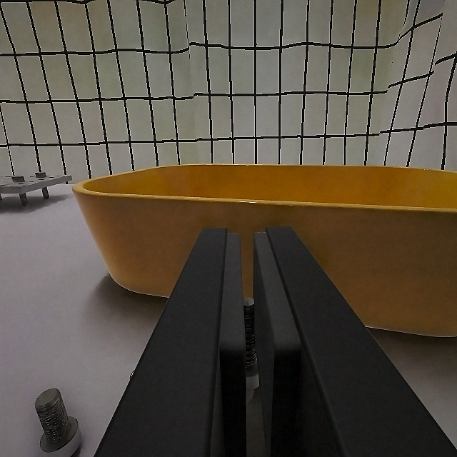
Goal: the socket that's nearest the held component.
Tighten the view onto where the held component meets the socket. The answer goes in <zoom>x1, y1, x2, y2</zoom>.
<zoom>160, 260, 320, 420</zoom>
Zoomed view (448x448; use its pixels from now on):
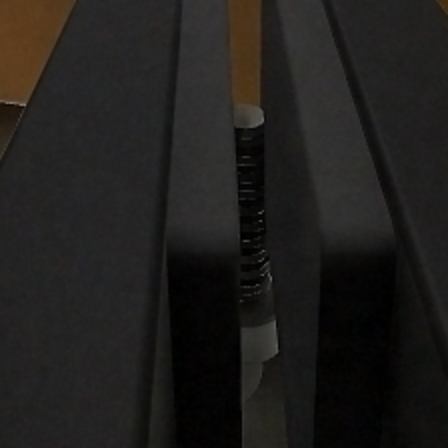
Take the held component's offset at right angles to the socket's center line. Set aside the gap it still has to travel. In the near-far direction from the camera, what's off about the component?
It's too far from the camera.
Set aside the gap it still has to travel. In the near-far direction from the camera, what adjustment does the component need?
Move it nearer the camera.
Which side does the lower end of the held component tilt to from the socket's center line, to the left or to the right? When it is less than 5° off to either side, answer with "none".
none
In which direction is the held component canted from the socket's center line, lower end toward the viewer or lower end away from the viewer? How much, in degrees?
0°
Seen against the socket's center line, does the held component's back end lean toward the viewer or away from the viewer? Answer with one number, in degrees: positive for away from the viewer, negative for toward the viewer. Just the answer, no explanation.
0
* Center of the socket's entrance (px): x=211, y=361
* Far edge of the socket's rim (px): x=213, y=316
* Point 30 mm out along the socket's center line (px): x=211, y=108
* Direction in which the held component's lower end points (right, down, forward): [0.03, 0.95, 0.32]
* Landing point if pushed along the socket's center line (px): x=246, y=337
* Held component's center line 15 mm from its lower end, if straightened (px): x=249, y=213
